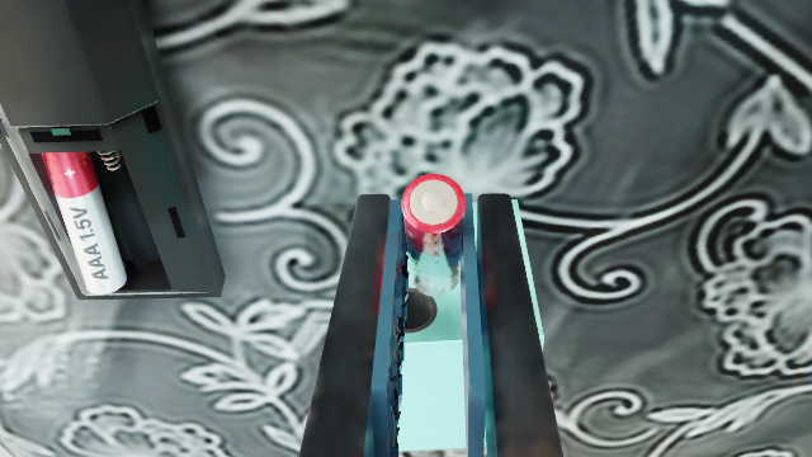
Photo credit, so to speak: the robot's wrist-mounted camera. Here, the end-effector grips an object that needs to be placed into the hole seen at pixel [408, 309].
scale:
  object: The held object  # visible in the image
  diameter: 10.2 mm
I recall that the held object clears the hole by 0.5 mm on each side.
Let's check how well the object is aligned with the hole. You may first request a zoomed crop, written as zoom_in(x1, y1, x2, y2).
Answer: zoom_in(280, 40, 630, 390)
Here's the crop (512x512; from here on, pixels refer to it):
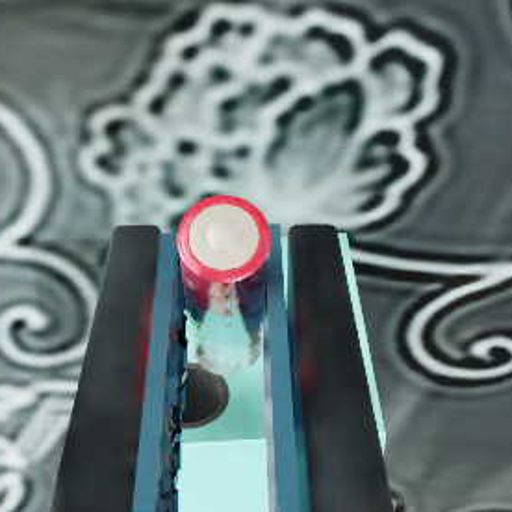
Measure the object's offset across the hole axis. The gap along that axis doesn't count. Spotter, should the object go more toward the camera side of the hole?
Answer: No
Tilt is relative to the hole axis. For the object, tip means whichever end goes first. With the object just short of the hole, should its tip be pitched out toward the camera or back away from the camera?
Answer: Out toward the camera
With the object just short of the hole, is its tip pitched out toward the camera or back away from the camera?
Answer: Back away from the camera
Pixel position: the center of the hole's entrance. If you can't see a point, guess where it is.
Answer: (186, 394)
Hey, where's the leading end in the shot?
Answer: (227, 341)
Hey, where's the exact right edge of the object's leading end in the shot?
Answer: (263, 340)
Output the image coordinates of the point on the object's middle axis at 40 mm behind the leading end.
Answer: (224, 247)
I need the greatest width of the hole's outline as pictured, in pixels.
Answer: 71 px
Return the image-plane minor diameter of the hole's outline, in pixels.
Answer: 55 px
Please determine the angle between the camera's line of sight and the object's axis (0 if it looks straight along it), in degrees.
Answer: 15 degrees
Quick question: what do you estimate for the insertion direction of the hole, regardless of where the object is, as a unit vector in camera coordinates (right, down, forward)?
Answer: [0.04, 0.71, 0.71]
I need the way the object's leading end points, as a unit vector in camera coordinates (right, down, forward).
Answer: [0.04, 0.31, 0.95]
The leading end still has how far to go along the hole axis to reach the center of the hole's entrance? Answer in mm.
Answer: 20 mm
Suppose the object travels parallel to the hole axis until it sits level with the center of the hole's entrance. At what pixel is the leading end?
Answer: (228, 429)
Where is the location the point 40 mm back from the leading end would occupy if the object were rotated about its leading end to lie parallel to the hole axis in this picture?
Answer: (223, 117)
